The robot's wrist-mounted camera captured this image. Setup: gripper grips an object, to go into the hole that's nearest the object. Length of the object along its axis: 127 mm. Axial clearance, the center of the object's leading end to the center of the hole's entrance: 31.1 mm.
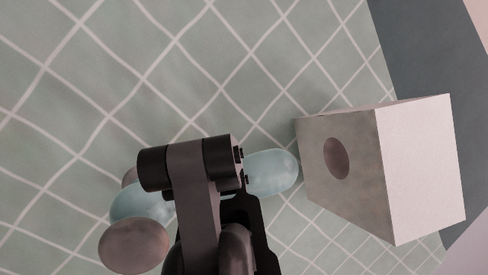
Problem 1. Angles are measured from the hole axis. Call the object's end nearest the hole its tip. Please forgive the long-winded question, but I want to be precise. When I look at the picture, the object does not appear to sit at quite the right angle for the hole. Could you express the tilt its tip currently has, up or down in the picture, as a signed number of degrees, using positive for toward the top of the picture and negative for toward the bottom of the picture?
+2°

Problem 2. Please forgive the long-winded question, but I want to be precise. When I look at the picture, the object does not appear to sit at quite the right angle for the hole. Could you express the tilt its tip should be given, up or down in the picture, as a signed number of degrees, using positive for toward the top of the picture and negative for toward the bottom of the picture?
-2°

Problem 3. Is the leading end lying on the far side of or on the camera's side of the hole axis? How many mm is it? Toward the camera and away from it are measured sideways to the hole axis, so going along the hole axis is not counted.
far side, 0.4 mm

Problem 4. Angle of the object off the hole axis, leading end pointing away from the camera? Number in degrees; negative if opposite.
-3
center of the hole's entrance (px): [335, 158]
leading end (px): [296, 164]
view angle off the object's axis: 69 degrees
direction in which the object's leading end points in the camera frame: [0.95, -0.24, 0.20]
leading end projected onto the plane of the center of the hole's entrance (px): [333, 154]
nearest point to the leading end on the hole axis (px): [298, 168]
